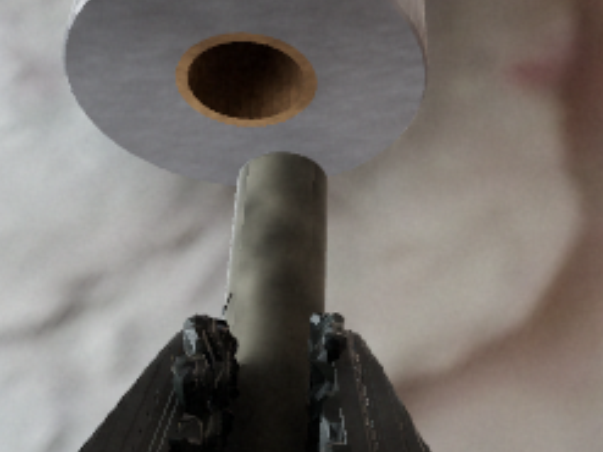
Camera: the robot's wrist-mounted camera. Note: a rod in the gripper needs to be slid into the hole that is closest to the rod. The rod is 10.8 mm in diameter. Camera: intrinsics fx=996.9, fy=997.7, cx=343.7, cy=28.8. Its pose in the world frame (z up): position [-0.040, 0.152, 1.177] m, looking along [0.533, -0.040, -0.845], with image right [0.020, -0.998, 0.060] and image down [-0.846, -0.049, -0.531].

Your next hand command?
Tilt the rod's rear end 2° away from the viewer, pivoting on its leading end. Shift the rod 5.6 mm to the left. Then guide it straight in.
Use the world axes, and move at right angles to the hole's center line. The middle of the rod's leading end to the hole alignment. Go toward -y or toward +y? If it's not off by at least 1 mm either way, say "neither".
+y
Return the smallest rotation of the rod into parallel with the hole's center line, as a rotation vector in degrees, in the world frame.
[0, -2, 0]
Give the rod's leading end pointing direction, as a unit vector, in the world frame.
[0.97, 0.00, -0.25]
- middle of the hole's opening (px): (246, 82)
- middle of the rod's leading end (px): (283, 177)
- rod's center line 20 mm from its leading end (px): (273, 326)
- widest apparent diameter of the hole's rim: 118 px
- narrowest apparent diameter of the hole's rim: 77 px
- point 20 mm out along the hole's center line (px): (233, 211)
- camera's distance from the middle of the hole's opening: 13.1 cm
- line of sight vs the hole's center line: 49°
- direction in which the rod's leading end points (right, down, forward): [0.01, -0.69, 0.73]
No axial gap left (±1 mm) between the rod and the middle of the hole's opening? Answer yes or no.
no
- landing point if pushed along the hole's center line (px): (289, 87)
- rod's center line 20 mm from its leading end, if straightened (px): (274, 330)
